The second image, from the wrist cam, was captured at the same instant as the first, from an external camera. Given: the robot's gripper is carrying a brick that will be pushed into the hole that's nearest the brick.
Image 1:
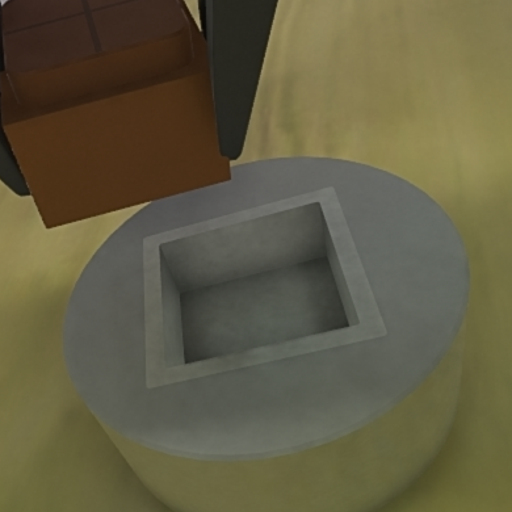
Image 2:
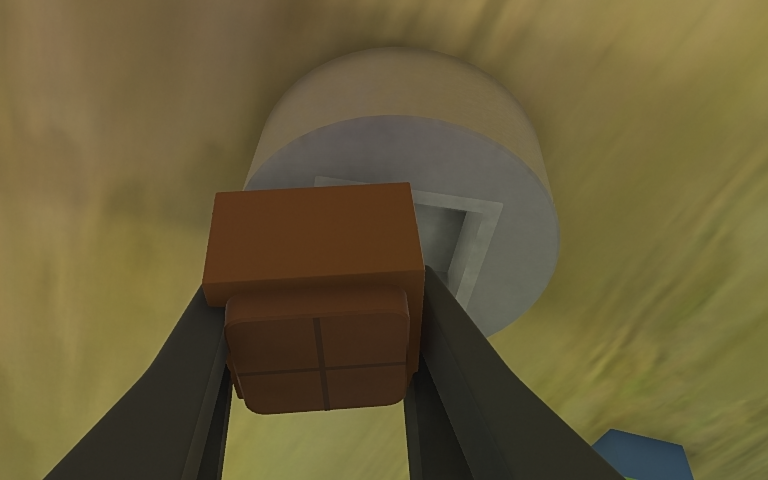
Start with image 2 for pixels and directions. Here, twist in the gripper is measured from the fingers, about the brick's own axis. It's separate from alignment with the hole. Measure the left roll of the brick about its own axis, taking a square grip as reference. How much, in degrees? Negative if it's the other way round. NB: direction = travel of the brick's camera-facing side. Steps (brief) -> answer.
Across its leading end, its midline runs from (231, 258) to (407, 248)
Square in the fingers, that would run from (230, 249) to (406, 257)
So it's rolled about 9° left
Answer: 9
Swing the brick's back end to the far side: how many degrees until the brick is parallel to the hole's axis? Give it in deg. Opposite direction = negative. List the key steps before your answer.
Leading end at (320, 253)
20 mm back along its center line: (322, 345)
If it were straight, that would be at (305, 340)
The difference has a component of 4.6 px to the far side
At about 3.98 px/mm, that's 4.6 / 3.98 = 1.2 mm
Its back end leans asin(1.2 / 20) = 3° that way, so its leading end points to the near side
Answer: -3
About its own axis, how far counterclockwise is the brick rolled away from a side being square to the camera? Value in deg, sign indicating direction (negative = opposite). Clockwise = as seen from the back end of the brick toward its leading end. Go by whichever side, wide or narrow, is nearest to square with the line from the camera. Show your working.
Across its leading end, its midline runs from (231, 258) to (407, 248)
Square to the camera, that would run from (230, 255) to (407, 251)
So it's rolled about 3° counterclockwise
Answer: 3
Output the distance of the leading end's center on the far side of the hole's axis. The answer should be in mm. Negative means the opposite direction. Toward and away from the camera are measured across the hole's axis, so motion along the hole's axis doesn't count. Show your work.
Image 2: leading end at (320, 253), hole at (395, 257)
Image 1: leading end at (123, 150), hole at (247, 279)
Let g be the gap along the axis, d the offset away from image 2's camera, and s the offset to the right in image 2
s ≈ -15.0 mm
In image 2 it looks -0.2 mm out along the axis: 0.69 g + 0.72 d + 0.05 s = -0.2
In image 1 it looks 28.5 mm out along the axis: 0.72 g - 0.69 d - 0.01 s = 28.5
Solving: g = 20.9 mm, d = -19.3 mm
Answer: -19.3
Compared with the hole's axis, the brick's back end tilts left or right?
right
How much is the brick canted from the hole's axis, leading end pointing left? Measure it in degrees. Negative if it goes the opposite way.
7
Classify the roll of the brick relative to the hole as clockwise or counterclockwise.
counterclockwise
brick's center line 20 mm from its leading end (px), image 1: (95, 40)
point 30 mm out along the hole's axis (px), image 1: (205, 135)
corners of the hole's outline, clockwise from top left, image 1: (159, 244), (319, 201), (360, 324), (165, 368)
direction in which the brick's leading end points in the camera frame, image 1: [0.16, 0.60, 0.79]
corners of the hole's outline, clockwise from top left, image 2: (330, 190), (484, 213), (449, 314), (317, 296)
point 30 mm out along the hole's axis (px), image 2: (390, 365)
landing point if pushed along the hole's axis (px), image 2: (332, 183)
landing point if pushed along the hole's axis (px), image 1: (159, 237)
